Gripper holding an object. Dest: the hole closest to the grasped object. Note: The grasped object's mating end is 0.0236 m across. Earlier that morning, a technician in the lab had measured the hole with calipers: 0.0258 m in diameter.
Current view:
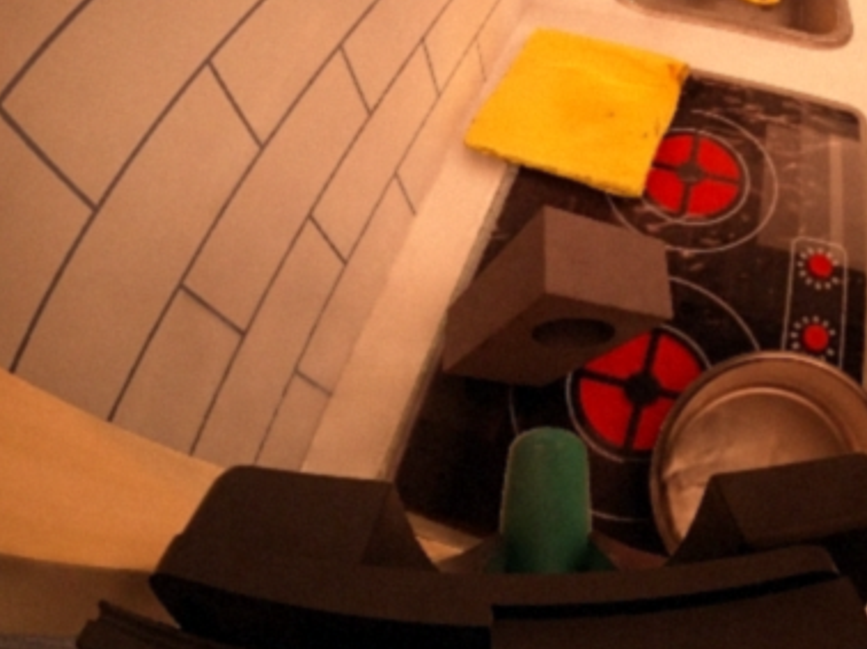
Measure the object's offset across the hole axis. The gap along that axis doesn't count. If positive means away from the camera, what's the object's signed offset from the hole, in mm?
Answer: +5.2 mm
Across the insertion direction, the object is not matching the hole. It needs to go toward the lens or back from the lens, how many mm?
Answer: Toward the lens, 5.2 mm.
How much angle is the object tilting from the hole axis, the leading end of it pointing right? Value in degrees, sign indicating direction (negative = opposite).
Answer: 0
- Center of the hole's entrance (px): (573, 334)
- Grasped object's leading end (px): (548, 429)
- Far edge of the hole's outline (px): (573, 347)
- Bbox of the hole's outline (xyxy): [531, 318, 616, 347]
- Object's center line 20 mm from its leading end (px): (548, 495)
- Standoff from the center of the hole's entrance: 2.83 cm
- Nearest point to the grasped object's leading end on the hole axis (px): (576, 425)
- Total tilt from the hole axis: 1°
